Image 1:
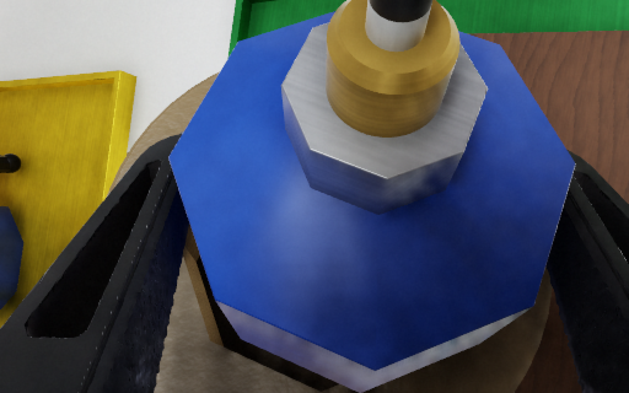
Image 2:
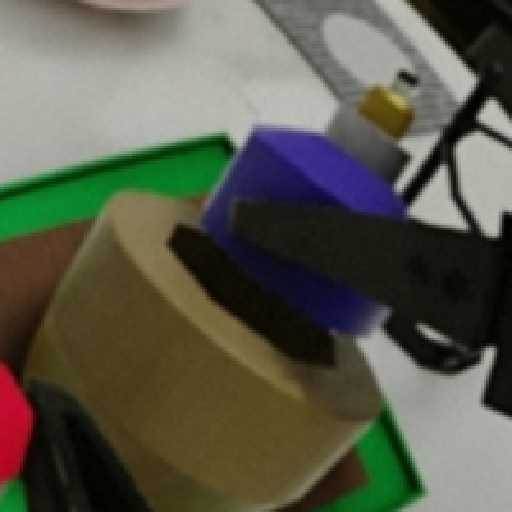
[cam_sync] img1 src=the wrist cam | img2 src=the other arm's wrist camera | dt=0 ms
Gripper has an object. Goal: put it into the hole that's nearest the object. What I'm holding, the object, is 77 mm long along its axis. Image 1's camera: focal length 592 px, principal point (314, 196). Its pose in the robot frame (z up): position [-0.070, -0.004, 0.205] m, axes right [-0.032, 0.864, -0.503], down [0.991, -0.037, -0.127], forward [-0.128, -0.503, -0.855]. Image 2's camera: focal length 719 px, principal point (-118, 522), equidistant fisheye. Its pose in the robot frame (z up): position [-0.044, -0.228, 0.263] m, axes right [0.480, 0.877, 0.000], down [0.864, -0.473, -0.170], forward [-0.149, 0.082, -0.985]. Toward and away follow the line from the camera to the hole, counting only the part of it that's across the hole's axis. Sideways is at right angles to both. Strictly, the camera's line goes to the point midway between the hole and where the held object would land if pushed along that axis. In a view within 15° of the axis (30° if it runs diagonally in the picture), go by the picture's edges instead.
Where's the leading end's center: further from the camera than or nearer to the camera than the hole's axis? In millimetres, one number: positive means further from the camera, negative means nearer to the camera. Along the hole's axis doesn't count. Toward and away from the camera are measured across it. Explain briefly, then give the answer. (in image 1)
Image 1: leading end at (358, 229), hole at (323, 236)
Image 2: leading end at (286, 269), hole at (256, 291)
Let g be the gap along the axis, d the offset away from image 1's camera, and s the offset to the right in image 1
s ≈ 7.9 mm
In image 1 it looks 1.8 mm out along the axis: 0.31 g + 0.95 d - 0.09 s = 1.8
In image 2 it looks 12.3 mm out along the axis: 0.96 g + 0.1 d + 0.28 s = 12.3
Solving: g = 10.6 mm, d = -0.8 mm
Answer: -0.8

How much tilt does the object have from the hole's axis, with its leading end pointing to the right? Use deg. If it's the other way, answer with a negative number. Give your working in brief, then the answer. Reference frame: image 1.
Leading end at (358, 229)
50 mm back along its center line: (380, 109)
If it were straight, that would be at (381, 119)
The difference has a component of 2.6 px to the left
At about 6.95 px/mm, that's 2.6 / 6.95 = 0.4 mm
Its back end leans asin(0.4 / 50) = 0° that way
Answer: 0

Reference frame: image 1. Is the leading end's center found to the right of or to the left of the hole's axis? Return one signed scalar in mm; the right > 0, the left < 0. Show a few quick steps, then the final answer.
Leading end at (358, 229), hole at (323, 236)
Gap along the axis ≈ 10.6 mm
Pushed straight in, it lands at (355, 244)
Its miss has a component of 32.9 px to the right
Scale that way ≈ 4.18 px/mm
Offset = 32.9 / 4.18 = 7.9 mm
Answer: 7.9

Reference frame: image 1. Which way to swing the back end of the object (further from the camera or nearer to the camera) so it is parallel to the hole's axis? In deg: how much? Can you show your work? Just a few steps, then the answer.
If it were straight, the object would be seen about 19° from end-on
It's seen about 21° from end-on
Its back end leans 21 - 19 = 2° further from the camera, so its leading end points nearer to the camera
Answer: nearer, 2 deg

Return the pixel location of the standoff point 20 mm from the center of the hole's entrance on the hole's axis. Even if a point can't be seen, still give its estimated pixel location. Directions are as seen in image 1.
(324, 207)

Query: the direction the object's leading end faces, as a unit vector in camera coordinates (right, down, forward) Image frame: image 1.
[0.01, 0.40, 0.92]

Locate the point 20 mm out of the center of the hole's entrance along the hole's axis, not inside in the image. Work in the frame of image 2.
(290, 244)

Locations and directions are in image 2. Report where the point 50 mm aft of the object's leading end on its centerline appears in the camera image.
(367, 143)

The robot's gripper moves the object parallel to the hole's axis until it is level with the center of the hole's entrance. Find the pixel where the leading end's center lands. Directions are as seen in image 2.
(268, 293)

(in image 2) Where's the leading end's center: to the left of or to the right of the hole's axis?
right

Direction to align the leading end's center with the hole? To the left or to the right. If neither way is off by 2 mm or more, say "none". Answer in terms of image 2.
left
